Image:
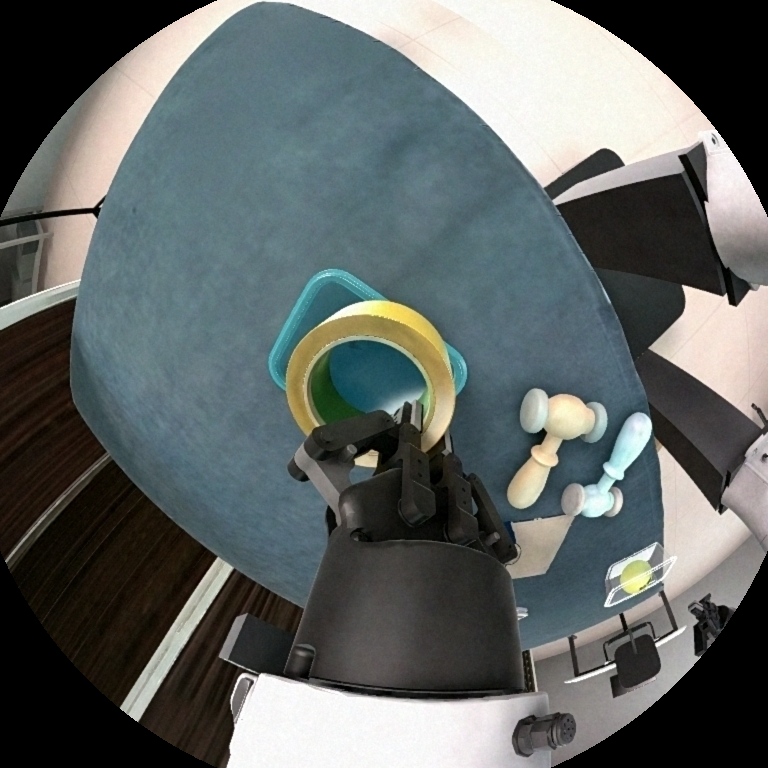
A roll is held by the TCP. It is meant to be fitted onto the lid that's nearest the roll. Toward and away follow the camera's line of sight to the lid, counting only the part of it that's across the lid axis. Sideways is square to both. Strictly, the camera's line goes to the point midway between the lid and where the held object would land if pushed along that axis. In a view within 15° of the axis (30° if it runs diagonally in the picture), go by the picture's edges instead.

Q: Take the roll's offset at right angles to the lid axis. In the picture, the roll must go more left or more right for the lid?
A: More left

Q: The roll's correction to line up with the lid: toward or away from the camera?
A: Away

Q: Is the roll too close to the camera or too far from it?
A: Too close
